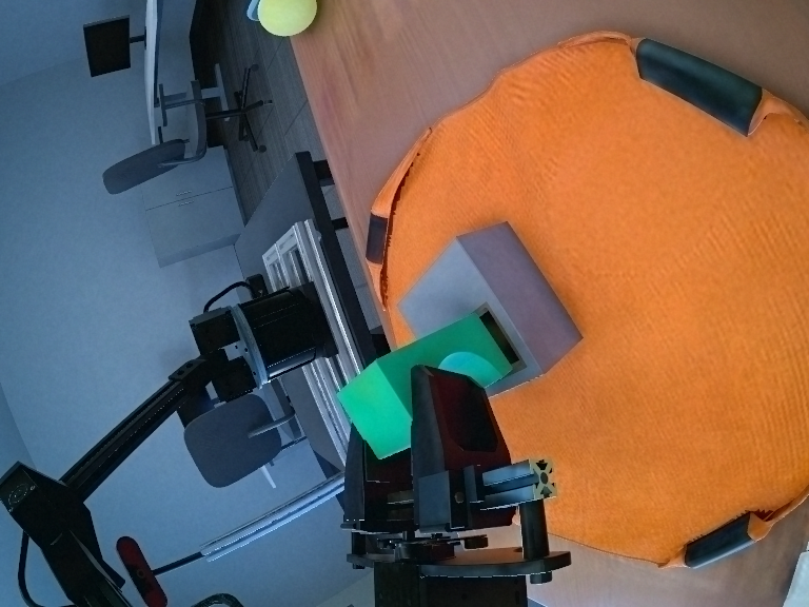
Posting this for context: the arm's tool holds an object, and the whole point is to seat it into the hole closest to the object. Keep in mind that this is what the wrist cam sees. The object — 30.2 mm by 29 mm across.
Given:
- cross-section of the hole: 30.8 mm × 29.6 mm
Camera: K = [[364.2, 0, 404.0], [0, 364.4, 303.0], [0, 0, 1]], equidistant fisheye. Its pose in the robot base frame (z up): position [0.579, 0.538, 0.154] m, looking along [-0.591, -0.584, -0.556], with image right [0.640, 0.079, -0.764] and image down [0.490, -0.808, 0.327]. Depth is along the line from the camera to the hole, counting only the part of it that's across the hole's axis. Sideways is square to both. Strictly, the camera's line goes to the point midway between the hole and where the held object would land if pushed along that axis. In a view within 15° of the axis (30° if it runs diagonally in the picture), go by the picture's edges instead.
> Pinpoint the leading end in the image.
(471, 355)
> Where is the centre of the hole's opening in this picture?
(484, 348)
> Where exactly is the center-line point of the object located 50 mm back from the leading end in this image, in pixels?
(395, 403)
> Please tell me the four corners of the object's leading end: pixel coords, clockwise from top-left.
(433, 344), (475, 311), (513, 368), (466, 395)
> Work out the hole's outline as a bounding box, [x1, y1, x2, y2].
[450, 306, 522, 384]
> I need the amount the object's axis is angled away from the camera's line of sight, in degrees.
38 degrees
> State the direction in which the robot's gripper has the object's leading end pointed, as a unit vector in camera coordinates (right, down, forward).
[0.65, -0.23, 0.72]
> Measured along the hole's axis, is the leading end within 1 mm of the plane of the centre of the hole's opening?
no
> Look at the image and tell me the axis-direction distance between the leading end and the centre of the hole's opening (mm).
8.8 mm
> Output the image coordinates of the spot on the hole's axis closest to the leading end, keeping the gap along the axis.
(471, 356)
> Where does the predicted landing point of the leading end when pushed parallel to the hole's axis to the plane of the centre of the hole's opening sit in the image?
(483, 347)
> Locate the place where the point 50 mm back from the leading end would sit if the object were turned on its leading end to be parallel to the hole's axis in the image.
(381, 410)
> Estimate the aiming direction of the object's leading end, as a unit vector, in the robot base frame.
[-0.12, -0.19, -0.98]
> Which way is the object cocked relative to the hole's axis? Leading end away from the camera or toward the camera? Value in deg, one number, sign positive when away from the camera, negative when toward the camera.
13
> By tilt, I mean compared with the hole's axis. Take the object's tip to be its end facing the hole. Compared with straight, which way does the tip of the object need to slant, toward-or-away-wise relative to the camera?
Toward the camera
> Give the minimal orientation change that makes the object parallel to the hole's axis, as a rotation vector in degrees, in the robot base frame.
[11, -7, 0]
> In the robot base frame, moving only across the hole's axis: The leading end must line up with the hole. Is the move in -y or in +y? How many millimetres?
0.0 mm
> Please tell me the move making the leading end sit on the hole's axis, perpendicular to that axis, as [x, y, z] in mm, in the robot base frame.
[0.3, 0.0, 0.0]
